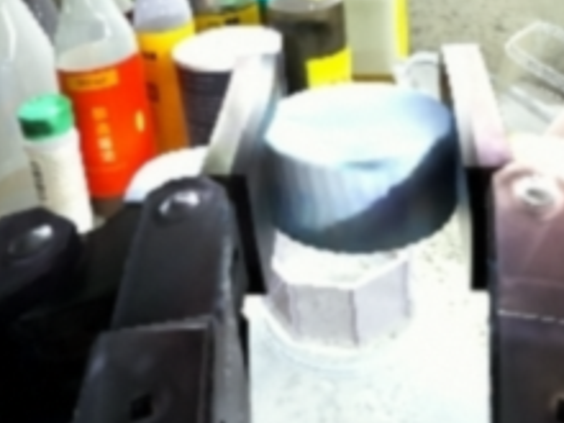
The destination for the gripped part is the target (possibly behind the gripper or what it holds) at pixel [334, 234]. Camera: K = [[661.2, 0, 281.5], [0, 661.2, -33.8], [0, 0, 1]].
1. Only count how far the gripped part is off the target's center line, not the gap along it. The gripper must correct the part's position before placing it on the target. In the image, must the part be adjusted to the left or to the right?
To the left
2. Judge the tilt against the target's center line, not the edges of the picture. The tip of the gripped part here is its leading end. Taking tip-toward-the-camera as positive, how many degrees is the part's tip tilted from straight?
3 degrees
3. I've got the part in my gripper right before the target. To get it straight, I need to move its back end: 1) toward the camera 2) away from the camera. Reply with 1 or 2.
1
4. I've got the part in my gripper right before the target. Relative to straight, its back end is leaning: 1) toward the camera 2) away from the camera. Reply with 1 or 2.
2
